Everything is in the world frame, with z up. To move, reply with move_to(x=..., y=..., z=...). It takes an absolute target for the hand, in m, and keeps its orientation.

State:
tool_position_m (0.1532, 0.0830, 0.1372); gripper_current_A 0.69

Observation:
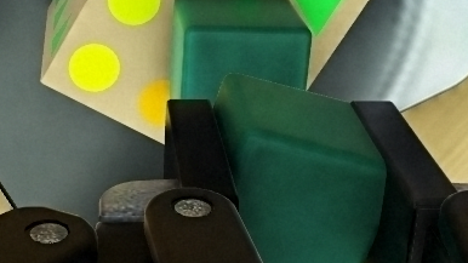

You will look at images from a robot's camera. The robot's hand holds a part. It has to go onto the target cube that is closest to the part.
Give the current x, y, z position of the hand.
(0.1532, 0.0830, 0.1372)
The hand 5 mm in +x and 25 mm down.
move_to(x=0.1582, y=0.0830, z=0.1122)
